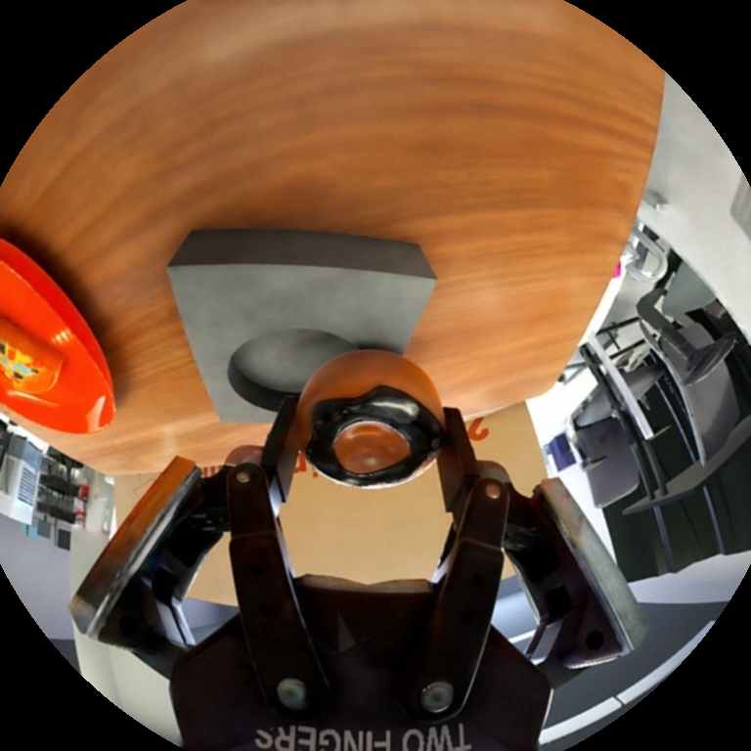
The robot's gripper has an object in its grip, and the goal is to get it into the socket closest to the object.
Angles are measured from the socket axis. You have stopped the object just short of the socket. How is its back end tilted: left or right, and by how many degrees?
Left, 10.6°
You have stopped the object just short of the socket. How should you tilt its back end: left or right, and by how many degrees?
Right, 10.6°
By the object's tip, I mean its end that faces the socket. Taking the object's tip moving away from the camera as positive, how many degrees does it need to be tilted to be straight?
-23.0°
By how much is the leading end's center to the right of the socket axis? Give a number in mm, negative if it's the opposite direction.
+31
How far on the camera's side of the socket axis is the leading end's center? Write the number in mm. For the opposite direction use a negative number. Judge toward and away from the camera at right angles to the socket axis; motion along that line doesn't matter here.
-4
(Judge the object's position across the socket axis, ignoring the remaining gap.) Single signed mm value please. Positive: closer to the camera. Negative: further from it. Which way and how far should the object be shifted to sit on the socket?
4
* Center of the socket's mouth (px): (298, 379)
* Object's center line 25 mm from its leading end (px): (369, 448)
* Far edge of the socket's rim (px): (307, 413)
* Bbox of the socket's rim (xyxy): [227, 328, 369, 414]
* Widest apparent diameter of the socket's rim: 142 px
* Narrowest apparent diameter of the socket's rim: 85 px
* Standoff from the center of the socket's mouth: 16 mm
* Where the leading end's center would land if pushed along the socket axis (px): (365, 378)
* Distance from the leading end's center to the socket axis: 31 mm
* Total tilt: 25.2 degrees
